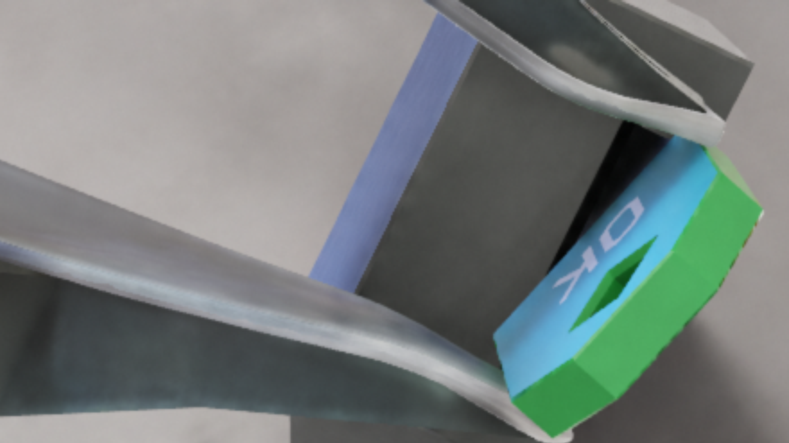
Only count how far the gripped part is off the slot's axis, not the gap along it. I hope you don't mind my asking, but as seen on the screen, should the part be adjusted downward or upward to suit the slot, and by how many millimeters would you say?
Downward, 7 mm
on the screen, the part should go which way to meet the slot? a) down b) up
a
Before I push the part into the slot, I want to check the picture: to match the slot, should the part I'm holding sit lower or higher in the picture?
lower
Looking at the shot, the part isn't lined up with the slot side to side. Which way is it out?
Left
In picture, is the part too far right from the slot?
No
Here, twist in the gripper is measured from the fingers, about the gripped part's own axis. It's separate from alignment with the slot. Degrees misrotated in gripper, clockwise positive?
+15.4°
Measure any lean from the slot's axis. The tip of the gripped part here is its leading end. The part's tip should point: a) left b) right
a
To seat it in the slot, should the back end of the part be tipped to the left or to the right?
right
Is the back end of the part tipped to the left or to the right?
left
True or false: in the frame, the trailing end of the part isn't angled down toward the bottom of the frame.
True
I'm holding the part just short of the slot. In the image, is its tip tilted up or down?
Down
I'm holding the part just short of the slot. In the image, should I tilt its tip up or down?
Up
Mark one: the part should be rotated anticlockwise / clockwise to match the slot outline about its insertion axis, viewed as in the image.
anticlockwise
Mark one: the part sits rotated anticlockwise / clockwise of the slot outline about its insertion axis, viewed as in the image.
clockwise
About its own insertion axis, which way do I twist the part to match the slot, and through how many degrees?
Counterclockwise, through 15.9 degrees.
